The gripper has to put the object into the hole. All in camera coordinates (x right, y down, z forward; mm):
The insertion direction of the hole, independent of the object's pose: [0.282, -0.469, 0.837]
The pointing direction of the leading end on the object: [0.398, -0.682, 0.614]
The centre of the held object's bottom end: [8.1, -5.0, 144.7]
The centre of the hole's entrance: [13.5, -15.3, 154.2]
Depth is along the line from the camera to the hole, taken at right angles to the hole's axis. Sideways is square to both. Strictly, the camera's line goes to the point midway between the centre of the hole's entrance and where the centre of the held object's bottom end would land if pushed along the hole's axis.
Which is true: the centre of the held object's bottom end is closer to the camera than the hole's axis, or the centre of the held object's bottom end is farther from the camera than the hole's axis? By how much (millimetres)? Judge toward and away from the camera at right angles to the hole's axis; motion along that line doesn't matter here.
4.6 mm farther
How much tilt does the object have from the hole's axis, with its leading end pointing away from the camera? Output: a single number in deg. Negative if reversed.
-19
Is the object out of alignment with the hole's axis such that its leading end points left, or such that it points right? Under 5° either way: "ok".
ok
